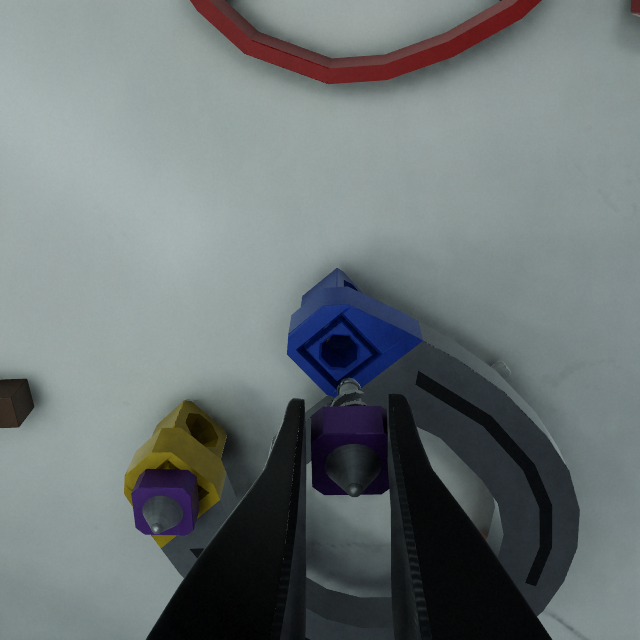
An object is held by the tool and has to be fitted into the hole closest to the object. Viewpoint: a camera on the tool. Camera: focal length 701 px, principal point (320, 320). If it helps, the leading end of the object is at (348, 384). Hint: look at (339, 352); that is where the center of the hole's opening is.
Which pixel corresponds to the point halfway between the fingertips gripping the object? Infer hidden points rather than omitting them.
(352, 440)
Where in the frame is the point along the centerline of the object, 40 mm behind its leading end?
(354, 482)
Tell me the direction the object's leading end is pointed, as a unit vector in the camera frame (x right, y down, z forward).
[0.00, -0.52, 0.85]
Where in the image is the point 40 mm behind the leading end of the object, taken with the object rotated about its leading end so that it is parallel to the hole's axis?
(349, 465)
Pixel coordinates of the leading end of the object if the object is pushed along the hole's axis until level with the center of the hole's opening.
(347, 345)
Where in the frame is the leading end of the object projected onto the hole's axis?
(339, 392)
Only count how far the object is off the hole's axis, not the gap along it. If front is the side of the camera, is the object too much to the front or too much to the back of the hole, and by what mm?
Too much to the front, 2.7 mm.
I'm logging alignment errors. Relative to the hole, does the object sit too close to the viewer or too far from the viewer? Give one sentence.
It sits too close to the viewer.
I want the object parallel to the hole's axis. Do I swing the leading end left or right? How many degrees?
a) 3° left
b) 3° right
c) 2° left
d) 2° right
d
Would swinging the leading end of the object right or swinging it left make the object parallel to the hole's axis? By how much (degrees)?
right, 2°
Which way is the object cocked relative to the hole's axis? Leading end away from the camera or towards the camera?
towards
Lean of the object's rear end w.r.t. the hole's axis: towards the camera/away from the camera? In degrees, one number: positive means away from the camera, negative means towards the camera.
7
